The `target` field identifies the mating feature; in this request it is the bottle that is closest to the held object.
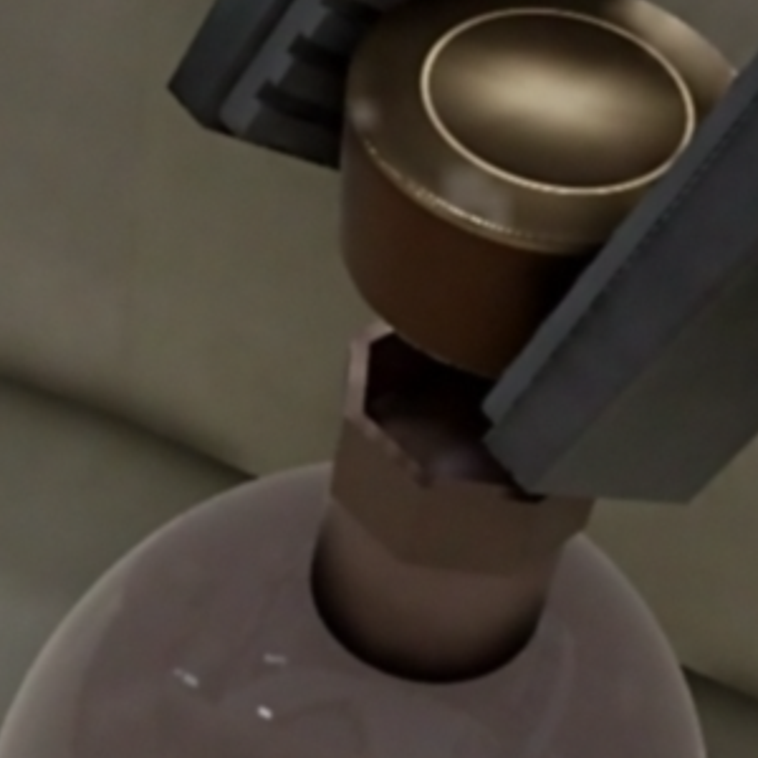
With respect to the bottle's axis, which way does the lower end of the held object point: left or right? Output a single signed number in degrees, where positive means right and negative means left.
+4
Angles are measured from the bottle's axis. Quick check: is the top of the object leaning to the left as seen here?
Yes.
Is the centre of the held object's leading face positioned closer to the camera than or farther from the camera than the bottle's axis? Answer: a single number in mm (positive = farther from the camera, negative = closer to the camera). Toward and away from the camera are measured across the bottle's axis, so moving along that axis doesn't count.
-0.6
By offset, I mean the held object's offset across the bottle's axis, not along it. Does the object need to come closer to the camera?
No.
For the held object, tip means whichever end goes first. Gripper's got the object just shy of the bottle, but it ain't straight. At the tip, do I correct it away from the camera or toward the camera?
Toward
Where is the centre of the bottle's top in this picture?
[482, 395]
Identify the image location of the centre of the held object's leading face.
[530, 244]
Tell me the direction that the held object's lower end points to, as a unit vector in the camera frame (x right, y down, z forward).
[-0.20, 0.62, 0.76]
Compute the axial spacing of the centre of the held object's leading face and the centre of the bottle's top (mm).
17.7
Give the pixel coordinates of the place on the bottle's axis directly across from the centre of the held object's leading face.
[528, 238]
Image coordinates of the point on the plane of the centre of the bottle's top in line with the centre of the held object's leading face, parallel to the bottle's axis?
[485, 401]
